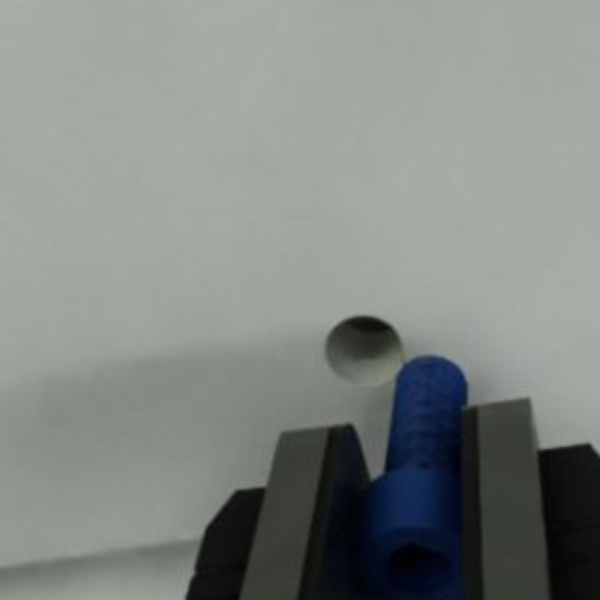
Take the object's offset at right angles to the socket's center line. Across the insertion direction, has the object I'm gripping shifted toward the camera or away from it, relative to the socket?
It has shifted away from the camera.

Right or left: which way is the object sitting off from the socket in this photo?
right

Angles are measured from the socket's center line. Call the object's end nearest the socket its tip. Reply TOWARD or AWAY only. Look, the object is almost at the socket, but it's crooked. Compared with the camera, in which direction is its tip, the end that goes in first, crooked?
TOWARD
